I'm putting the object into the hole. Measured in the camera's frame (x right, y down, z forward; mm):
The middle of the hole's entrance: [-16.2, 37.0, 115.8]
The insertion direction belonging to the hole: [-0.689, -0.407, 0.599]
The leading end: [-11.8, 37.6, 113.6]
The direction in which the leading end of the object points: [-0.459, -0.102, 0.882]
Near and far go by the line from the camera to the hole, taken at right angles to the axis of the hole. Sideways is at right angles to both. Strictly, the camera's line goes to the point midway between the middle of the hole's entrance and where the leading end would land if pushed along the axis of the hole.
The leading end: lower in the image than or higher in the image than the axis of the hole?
higher
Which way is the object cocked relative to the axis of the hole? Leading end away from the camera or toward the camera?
away
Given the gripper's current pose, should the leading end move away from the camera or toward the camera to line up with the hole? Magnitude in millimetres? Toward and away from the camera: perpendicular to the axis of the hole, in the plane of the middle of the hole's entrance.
0.0 mm
